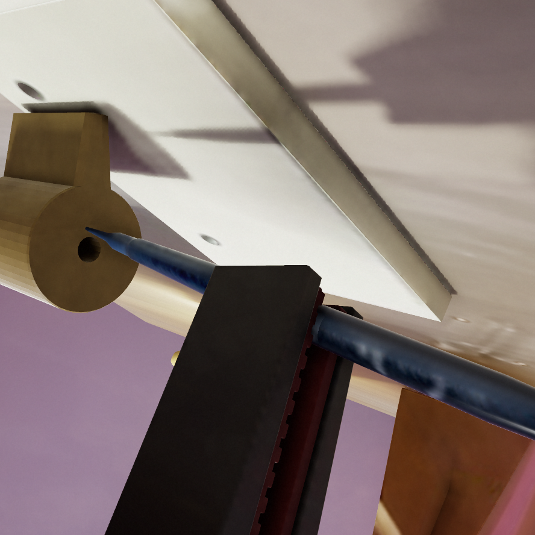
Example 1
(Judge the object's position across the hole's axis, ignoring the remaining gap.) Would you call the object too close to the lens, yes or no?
Yes

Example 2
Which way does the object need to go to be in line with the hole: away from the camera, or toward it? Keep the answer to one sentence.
It needs to go away from the camera.

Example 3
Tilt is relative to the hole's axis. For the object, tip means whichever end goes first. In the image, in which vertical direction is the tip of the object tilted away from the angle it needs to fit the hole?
Up

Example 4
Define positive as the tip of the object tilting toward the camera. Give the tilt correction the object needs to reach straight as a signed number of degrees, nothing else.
1.7

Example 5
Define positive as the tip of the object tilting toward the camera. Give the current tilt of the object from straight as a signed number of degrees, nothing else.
-1.7

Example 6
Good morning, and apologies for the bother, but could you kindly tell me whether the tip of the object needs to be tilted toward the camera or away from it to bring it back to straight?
Toward

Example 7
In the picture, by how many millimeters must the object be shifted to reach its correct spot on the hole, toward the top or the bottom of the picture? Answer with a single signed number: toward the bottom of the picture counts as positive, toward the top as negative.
+5.7 mm

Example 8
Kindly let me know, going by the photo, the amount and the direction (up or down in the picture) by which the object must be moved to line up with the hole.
Down, 5.7 mm

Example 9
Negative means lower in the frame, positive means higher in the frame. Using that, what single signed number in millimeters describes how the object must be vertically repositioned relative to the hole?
-5.7 mm
